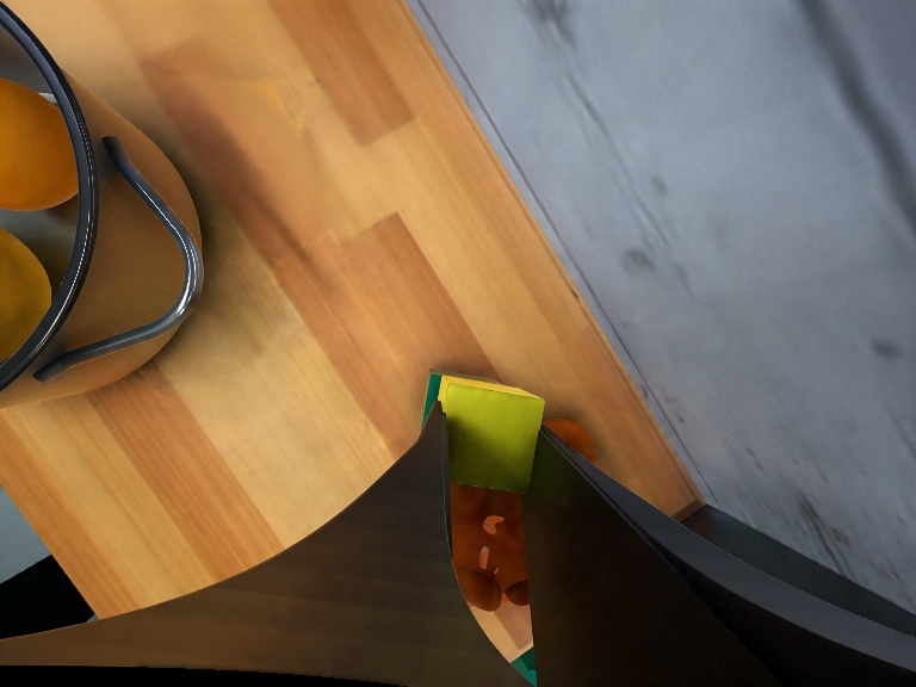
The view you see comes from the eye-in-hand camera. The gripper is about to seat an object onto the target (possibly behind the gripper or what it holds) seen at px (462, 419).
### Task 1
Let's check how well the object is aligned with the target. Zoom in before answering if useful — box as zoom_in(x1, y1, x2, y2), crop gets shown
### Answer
zoom_in(400, 320, 600, 520)
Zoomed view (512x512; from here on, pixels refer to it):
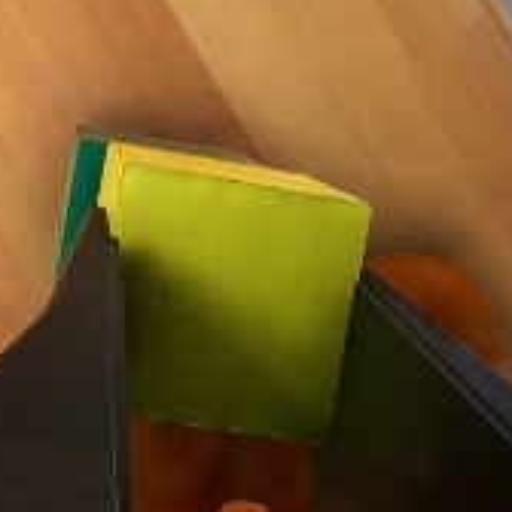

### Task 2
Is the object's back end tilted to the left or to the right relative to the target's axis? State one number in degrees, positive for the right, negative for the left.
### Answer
0

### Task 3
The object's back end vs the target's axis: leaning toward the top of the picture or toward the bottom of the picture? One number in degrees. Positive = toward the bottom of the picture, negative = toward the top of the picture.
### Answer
-1

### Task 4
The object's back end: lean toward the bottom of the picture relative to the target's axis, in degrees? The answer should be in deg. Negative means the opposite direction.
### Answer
-1

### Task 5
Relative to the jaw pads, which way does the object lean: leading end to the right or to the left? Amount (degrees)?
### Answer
0 degrees

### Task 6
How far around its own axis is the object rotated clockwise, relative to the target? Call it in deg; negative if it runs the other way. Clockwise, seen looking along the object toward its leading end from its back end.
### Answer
1

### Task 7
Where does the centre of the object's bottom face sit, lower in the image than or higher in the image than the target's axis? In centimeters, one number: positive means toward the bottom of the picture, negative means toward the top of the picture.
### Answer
-0.03

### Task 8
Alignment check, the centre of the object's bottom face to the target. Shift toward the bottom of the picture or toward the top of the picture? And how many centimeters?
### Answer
down, 0.03 cm

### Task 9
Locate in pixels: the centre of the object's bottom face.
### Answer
(191, 255)

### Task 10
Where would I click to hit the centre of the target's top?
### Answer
(162, 254)

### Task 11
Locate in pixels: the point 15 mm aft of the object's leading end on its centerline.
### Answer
(208, 278)

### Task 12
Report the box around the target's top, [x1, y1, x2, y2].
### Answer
[44, 137, 277, 368]

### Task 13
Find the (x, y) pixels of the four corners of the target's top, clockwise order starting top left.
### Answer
(79, 137), (277, 169), (243, 368), (44, 340)

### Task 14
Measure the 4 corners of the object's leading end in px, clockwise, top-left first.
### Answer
(108, 140), (307, 175), (273, 368), (72, 337)

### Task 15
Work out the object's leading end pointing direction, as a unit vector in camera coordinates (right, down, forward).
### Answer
[-0.10, 0.00, 0.99]

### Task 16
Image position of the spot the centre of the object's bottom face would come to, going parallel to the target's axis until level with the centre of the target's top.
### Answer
(189, 251)
